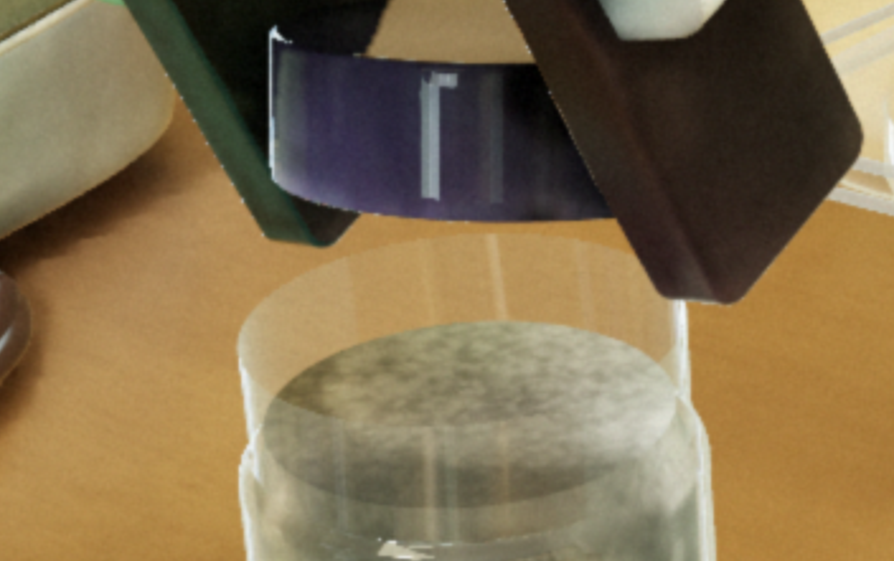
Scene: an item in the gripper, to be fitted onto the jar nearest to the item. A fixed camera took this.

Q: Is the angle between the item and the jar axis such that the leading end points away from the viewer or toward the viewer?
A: toward

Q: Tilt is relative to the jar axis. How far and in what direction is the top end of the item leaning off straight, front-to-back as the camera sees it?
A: 11° away from the camera

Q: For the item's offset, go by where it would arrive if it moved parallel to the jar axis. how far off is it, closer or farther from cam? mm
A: farther, 7.6 mm

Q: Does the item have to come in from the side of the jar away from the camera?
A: Yes
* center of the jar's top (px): (467, 409)
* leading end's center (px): (525, 169)
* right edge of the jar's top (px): (677, 392)
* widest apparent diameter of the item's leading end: 511 px
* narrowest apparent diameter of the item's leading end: 101 px
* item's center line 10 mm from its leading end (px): (525, 56)
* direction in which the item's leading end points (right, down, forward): [0.03, 0.96, 0.29]
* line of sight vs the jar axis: 64 degrees
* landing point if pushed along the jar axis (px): (540, 365)
